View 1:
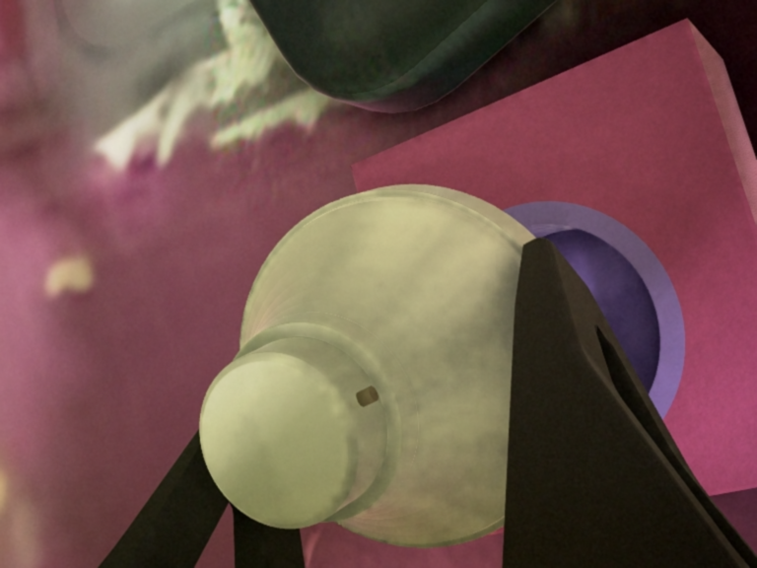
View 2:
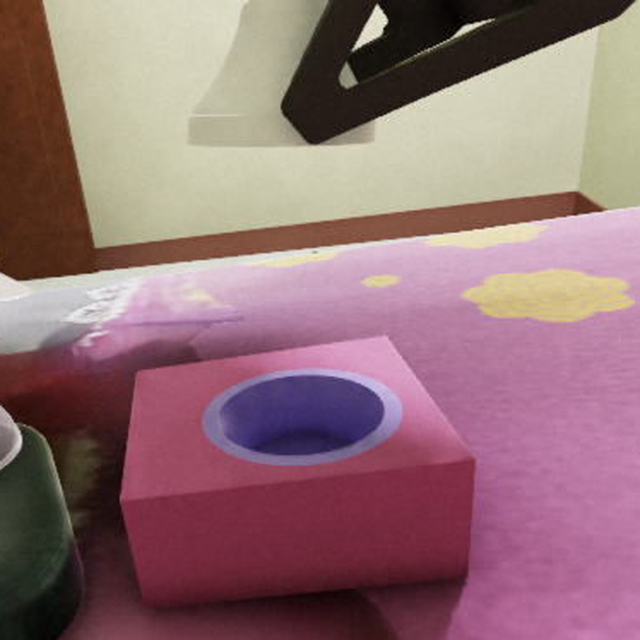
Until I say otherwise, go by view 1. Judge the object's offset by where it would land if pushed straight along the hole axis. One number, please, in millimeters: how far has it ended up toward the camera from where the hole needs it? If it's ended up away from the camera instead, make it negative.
+12 mm
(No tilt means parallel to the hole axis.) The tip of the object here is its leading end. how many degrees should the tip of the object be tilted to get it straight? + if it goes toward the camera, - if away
+5°
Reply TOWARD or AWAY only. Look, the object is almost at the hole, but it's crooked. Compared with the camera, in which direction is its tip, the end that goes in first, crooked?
AWAY
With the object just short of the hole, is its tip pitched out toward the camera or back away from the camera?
Back away from the camera
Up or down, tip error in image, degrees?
Up 8°
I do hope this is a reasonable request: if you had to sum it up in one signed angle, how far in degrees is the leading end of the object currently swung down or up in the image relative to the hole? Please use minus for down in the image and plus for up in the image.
+8°
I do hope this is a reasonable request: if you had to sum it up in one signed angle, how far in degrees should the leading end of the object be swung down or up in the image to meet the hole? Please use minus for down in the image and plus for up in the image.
-8°
